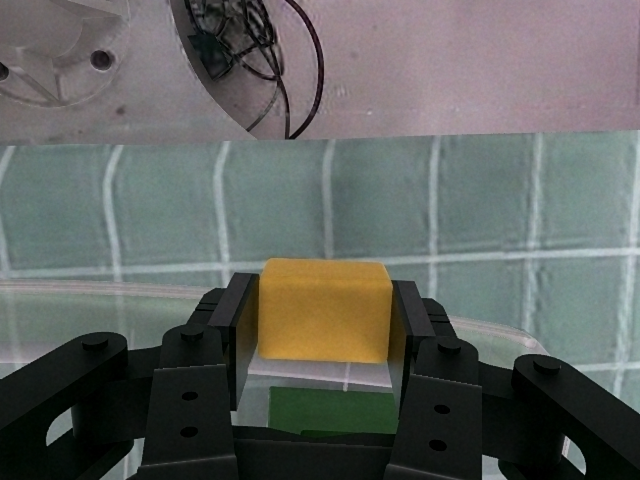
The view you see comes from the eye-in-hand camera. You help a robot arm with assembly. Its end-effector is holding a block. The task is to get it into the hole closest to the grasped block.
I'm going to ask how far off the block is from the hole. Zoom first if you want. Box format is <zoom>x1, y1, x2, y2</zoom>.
<zoom>60, 120, 420, 480</zoom>
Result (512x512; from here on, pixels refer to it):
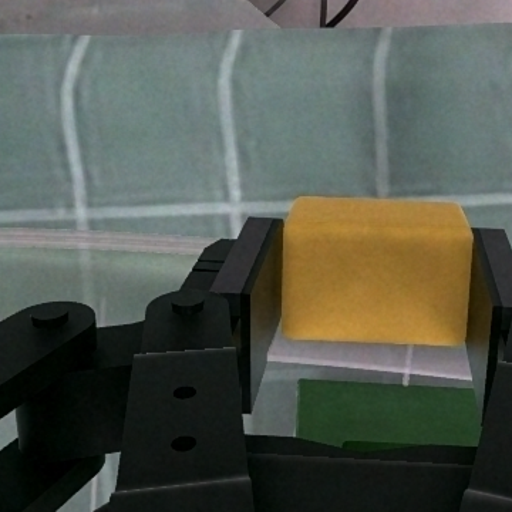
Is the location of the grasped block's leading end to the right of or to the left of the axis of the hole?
Left
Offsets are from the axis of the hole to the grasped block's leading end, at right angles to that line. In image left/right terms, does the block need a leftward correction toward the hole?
No
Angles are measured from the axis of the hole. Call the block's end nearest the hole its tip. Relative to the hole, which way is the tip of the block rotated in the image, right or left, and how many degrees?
Right, 3 degrees
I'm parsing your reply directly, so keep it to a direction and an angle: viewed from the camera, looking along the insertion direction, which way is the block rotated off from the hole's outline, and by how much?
clockwise 4°
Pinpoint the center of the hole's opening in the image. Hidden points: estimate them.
(429, 473)
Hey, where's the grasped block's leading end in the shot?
(373, 322)
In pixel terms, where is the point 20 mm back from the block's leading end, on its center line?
(377, 229)
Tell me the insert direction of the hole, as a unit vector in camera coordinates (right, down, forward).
[-0.10, 0.98, 0.19]
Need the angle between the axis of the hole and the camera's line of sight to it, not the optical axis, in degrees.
58 degrees
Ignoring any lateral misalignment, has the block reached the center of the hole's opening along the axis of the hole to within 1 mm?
No
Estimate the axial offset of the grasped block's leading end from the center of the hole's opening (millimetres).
32.6 mm
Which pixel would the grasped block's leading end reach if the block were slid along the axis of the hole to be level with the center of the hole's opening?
(358, 465)
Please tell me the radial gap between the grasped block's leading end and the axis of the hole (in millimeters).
15.2 mm
